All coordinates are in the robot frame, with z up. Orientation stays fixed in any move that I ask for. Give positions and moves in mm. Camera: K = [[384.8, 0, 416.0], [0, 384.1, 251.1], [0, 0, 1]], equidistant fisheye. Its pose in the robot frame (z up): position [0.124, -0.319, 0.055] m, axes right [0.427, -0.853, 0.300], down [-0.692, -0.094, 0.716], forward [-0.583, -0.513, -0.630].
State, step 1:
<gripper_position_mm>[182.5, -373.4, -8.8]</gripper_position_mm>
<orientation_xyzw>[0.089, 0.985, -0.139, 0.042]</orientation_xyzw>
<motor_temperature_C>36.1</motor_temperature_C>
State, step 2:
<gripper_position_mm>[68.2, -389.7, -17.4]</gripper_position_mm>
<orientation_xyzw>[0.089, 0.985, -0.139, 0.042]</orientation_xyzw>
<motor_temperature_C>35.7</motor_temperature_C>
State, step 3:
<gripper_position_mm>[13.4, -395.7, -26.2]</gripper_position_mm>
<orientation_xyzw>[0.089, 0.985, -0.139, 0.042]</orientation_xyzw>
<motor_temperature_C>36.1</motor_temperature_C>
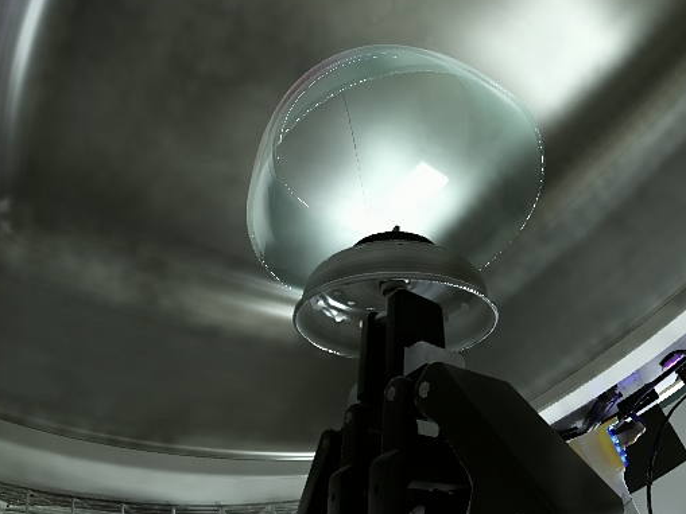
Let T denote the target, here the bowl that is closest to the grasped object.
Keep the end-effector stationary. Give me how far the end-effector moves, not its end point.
[0.0, 0.0, 0.0]
